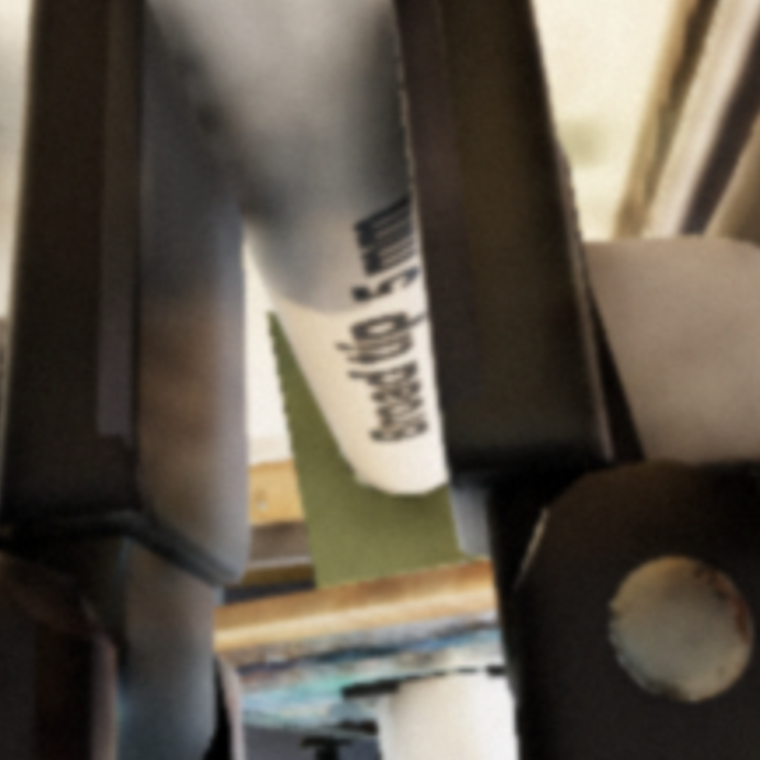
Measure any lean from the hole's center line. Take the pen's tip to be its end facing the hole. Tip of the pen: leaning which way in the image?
Right
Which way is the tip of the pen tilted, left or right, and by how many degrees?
Right, 3.9 degrees
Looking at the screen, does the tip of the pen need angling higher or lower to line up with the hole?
Higher
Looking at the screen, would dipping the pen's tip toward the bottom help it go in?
No
